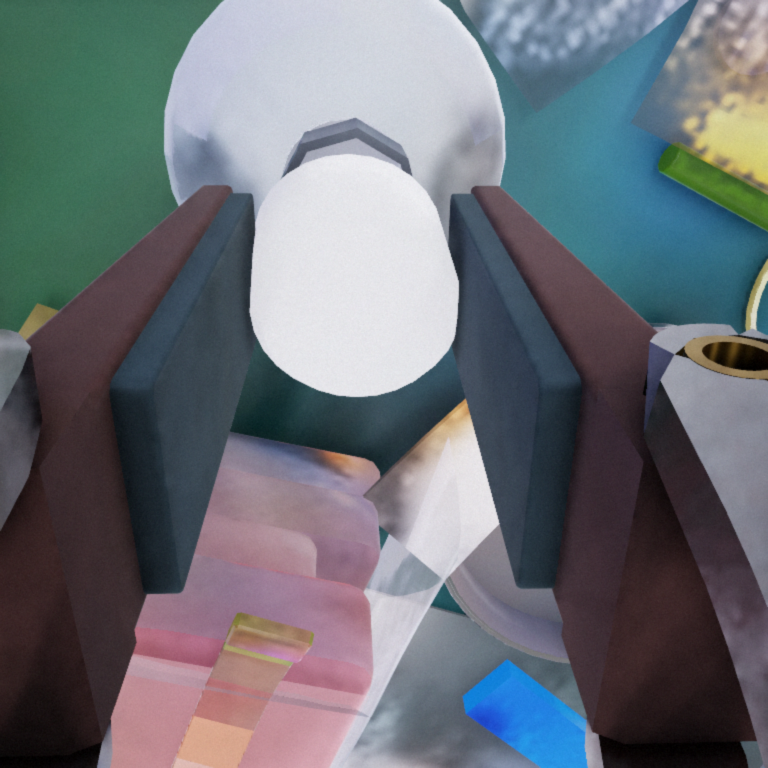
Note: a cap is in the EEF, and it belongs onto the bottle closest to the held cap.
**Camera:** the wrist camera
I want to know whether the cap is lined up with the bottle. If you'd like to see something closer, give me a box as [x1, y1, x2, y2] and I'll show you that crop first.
[240, 20, 550, 330]
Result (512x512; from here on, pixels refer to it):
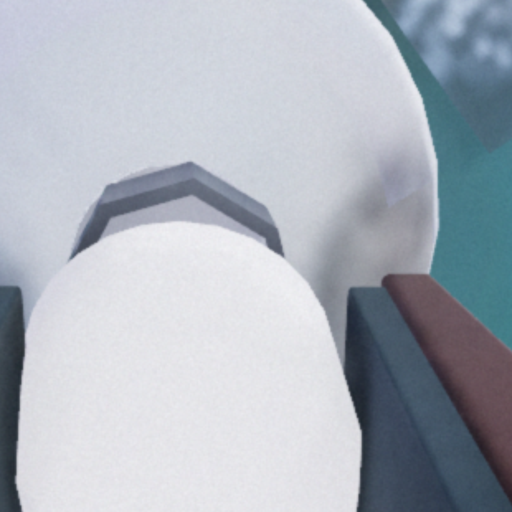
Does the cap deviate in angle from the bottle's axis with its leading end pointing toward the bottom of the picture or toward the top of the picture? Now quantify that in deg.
Up, 13 degrees
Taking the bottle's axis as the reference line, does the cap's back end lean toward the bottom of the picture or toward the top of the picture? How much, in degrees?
Down, 13 degrees
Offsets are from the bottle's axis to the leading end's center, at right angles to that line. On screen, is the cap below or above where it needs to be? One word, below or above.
below
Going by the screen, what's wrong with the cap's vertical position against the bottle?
It's low
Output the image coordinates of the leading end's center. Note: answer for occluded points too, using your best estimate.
(180,373)
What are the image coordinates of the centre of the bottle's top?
(177,306)
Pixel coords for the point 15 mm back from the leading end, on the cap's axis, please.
(181,462)
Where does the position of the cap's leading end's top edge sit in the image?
(177,221)
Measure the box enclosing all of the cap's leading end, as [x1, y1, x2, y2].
[23, 222, 335, 503]
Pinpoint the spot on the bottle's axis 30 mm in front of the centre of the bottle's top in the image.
(181,390)
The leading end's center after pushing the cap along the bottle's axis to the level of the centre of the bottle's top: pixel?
(178,344)
